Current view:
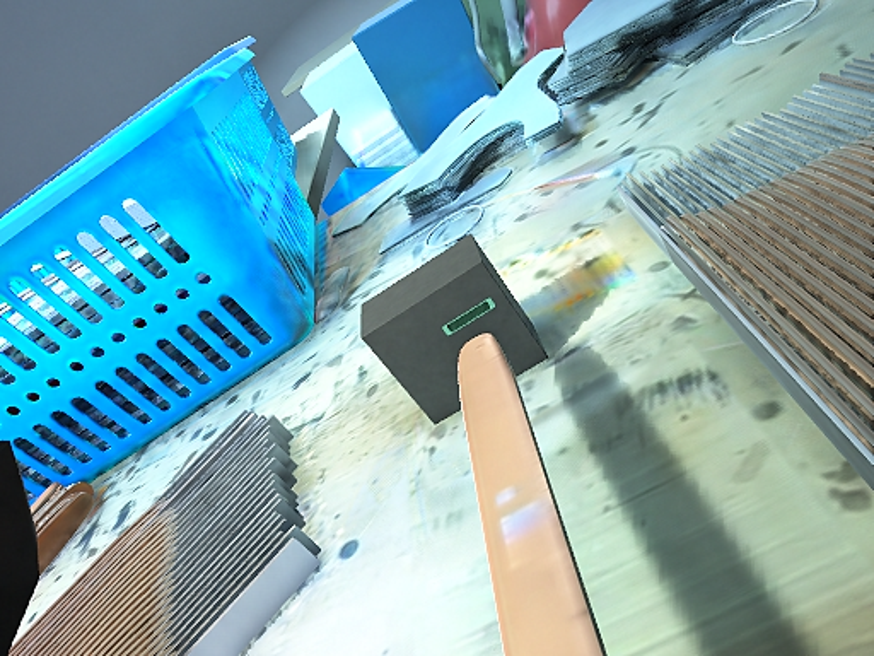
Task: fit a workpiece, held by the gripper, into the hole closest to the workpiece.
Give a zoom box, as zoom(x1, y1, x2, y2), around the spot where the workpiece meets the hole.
zoom(370, 260, 570, 460)
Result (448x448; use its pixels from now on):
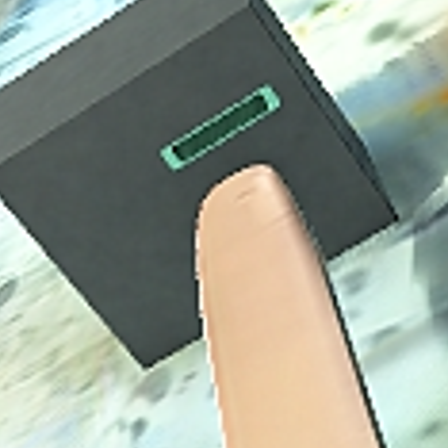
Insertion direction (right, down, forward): [-0.09, -0.47, 0.88]
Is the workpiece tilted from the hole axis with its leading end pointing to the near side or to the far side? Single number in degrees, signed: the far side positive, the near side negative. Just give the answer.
3
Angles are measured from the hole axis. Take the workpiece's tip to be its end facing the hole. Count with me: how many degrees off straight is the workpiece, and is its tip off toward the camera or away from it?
3 degrees, away from the camera.
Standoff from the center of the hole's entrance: 17.0 mm
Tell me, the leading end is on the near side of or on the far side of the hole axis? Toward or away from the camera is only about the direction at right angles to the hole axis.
Far side
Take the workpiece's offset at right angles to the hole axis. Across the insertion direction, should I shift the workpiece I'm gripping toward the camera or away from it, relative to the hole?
I should shift it toward the camera.
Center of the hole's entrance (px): (220, 128)
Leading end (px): (236, 182)
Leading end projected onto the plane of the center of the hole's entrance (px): (224, 138)
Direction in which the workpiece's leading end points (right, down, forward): [-0.06, -0.43, 0.90]
